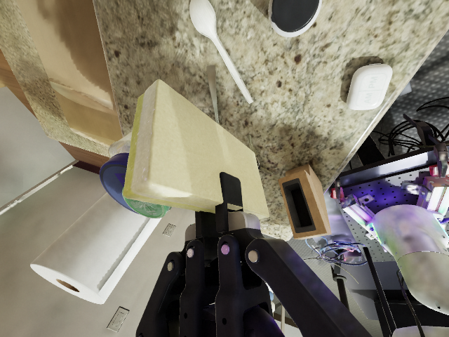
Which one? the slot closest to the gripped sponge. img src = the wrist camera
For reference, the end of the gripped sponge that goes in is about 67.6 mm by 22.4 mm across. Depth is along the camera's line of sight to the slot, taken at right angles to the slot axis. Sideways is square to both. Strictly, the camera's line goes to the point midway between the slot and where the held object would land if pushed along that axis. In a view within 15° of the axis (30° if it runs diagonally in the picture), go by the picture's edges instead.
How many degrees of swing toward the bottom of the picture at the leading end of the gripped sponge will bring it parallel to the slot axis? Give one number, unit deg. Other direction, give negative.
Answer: 0
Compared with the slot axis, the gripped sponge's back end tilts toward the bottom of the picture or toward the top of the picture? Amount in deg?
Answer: 0 degrees
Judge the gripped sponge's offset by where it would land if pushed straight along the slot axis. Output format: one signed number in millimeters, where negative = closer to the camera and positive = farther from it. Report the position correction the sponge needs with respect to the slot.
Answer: 7
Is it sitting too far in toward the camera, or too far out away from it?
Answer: Too far in toward the camera
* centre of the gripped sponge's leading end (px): (252, 185)
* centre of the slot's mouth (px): (297, 204)
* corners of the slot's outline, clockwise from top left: (284, 186), (298, 182), (312, 225), (296, 228)
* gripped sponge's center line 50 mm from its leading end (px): (220, 169)
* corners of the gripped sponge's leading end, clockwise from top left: (237, 161), (255, 152), (270, 216), (248, 222)
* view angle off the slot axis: 19 degrees
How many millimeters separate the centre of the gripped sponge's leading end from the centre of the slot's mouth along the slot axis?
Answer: Hard to tell at this size: probably 130 to 164 mm. A closer look would help.
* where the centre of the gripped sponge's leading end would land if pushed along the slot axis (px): (300, 209)
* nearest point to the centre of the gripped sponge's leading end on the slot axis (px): (248, 178)
